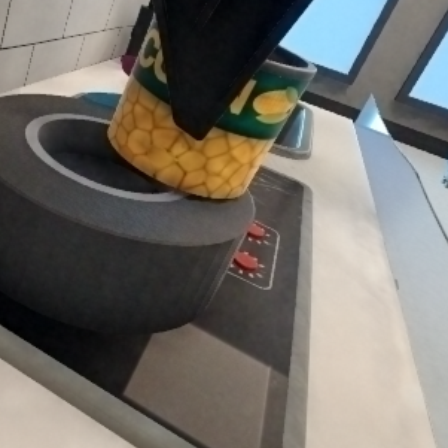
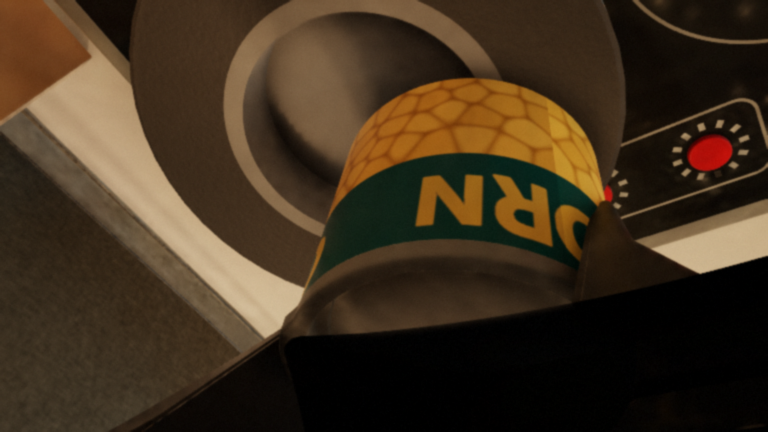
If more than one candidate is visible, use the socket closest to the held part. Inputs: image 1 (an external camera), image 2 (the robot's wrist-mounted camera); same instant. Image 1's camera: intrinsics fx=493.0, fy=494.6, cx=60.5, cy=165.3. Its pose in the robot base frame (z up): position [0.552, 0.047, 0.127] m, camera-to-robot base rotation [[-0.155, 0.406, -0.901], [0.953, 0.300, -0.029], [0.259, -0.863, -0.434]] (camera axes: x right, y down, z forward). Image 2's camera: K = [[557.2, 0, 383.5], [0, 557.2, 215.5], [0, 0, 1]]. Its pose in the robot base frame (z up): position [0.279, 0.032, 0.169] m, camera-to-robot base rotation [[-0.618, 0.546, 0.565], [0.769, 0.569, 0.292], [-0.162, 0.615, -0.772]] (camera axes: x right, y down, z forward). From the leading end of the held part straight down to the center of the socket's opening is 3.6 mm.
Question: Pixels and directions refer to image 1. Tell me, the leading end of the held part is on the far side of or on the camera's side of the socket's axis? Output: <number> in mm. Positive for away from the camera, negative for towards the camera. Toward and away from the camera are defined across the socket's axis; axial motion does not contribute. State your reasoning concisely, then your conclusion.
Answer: Image 1: leading end at (176, 156), socket at (111, 151)
Image 2: leading end at (467, 190), socket at (364, 139)
Let g be the gap along the axis, d the offset away from image 1's camera, and s the offset to the right in image 1
s ≈ 26.9 mm
In image 1 it looks 7.5 mm out along the axis: 0.92 g + 0.38 d - 0.03 s = 7.5
In image 2 it looks 2.9 mm out along the axis: 0.54 g - 0.75 d + 0.39 s = 2.9
Solving: g = 3.7 mm, d = 12.8 mm
Answer: 12.8
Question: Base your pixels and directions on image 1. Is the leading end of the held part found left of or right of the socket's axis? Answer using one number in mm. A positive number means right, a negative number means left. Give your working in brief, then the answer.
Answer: Leading end at (176, 156), socket at (111, 151)
Gap along the axis ≈ 3.6 mm
Pushed straight in, it lands at (173, 163)
Its miss has a component of 61.8 px right
Scale that way ≈ 2.3 px/mm
Offset = 61.8 / 2.3 = 26.9 mm
Answer: 26.9
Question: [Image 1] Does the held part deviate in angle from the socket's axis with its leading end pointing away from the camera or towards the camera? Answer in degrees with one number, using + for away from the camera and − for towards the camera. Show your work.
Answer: If it were straight, the held part would be seen about 70° from end-on
It's seen about 69° from end-on
Its tail end leans 70 - 69 = 1° towards the camera, so its leading end points away from the camera
Answer: 1
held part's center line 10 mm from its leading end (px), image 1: (185, 136)
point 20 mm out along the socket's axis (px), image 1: (125, 109)
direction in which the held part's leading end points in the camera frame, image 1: [-0.30, 0.84, 0.46]
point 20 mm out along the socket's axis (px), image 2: (348, 183)
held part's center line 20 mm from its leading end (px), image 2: (464, 243)
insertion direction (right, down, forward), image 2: [0.16, -0.62, 0.77]
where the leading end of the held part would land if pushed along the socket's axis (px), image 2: (467, 183)
